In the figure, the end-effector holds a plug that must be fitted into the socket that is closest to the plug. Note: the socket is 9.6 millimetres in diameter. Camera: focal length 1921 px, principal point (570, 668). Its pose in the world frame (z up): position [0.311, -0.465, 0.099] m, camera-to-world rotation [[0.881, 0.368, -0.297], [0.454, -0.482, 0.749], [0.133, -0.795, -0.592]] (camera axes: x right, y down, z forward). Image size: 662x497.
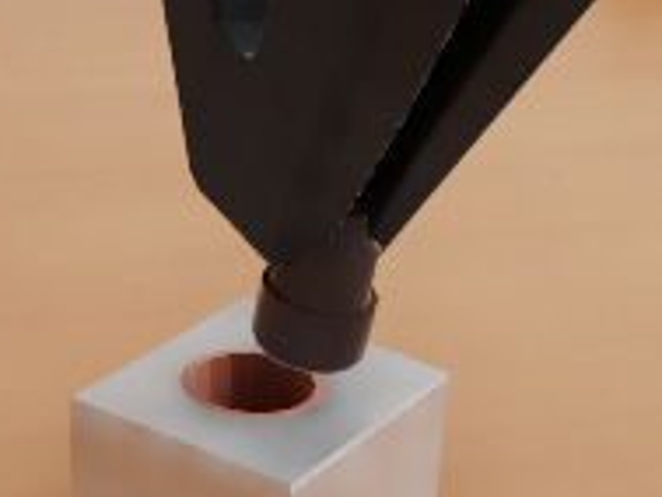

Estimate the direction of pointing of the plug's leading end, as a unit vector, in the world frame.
[-0.13, -0.05, -0.99]

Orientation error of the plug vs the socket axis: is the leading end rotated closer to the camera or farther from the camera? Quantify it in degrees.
farther, 2°

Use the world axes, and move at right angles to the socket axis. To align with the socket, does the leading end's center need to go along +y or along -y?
-y

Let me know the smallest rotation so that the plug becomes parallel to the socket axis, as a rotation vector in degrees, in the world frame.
[3, -8, 0]

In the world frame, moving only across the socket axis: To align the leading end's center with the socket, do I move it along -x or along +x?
-x

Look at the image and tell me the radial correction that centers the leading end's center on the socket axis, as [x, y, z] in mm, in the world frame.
[-3.5, -2.0, 0.0]

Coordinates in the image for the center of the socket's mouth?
(253, 382)

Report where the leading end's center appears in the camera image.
(306, 350)

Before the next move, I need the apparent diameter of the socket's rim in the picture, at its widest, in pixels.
123 px

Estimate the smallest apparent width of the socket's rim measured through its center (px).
59 px

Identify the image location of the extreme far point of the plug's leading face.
(307, 321)

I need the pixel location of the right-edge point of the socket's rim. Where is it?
(315, 386)

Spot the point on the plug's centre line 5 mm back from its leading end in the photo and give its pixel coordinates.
(318, 294)

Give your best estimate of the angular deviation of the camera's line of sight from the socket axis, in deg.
61°

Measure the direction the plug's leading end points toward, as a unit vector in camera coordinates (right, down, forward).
[-0.27, 0.76, 0.59]

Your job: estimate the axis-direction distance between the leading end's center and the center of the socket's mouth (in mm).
3.3 mm

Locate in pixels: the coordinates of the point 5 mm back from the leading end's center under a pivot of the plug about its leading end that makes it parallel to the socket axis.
(309, 292)

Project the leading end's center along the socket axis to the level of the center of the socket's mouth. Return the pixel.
(304, 387)

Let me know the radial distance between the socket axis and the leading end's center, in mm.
4.0 mm
